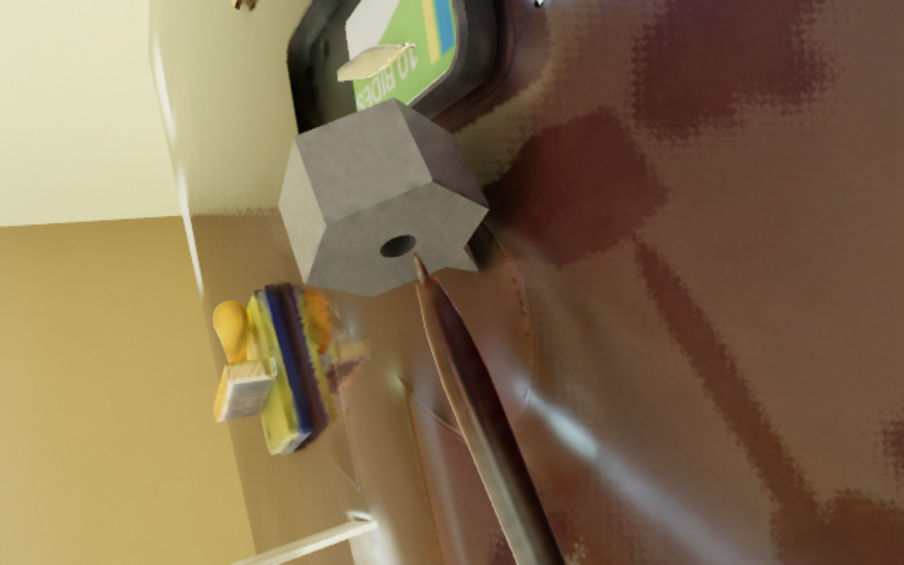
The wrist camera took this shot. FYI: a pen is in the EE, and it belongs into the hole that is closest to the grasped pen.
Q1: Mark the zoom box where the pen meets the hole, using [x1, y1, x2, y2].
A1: [310, 160, 530, 380]
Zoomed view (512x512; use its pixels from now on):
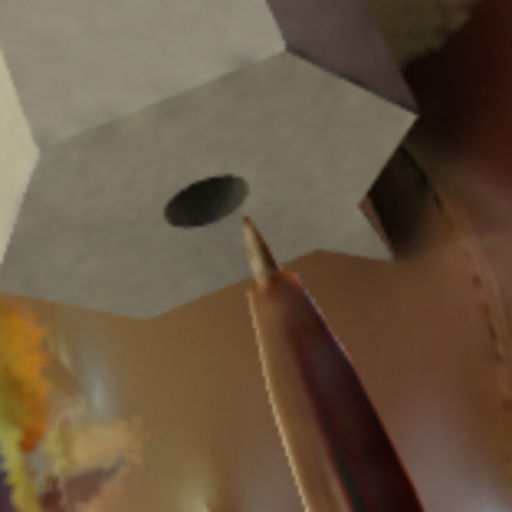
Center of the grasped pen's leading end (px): (245,218)
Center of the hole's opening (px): (206,202)
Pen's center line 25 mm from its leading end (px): (330,427)
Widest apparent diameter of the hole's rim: 90 px
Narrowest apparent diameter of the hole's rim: 43 px
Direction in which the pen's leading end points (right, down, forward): [-0.36, -0.84, 0.40]
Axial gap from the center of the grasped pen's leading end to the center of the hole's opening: 0.0080 m
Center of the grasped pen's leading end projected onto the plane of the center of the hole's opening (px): (219,158)
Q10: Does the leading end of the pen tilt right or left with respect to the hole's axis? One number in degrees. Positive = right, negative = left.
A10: 1
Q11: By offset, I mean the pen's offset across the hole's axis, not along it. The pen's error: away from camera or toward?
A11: Toward the camera.
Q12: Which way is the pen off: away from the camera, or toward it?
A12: toward
